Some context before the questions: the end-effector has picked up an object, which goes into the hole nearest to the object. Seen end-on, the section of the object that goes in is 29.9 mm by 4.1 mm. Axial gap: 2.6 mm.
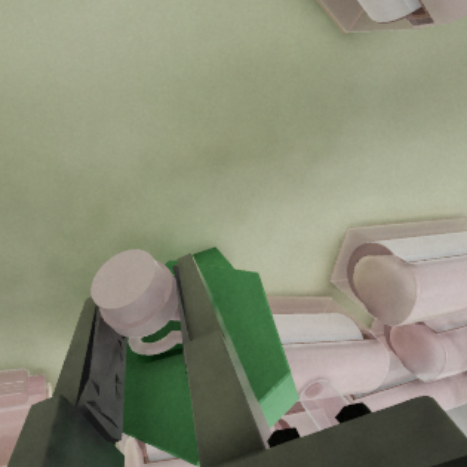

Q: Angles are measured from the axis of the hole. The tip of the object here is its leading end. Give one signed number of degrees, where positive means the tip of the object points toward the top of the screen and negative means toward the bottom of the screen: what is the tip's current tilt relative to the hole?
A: -4.2

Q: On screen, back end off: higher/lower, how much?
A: Higher, 4.2°

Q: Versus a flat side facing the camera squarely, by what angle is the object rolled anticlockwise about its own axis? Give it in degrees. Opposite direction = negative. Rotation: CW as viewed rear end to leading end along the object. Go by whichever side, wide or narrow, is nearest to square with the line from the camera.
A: -30.1

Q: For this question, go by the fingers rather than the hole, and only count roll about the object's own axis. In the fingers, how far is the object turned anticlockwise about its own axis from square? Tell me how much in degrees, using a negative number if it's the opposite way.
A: -6.0

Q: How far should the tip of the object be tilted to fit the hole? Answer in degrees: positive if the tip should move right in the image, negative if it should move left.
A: -2.0°
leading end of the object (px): [180, 344]
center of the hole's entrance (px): [180, 342]
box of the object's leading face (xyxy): [148, 331, 213, 356]
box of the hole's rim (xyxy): [136, 322, 226, 363]
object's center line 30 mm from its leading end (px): [139, 296]
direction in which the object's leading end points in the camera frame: [0.37, 0.59, 0.71]
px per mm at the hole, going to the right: 2.7
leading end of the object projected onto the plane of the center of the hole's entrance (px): [183, 346]
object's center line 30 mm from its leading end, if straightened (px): [142, 303]
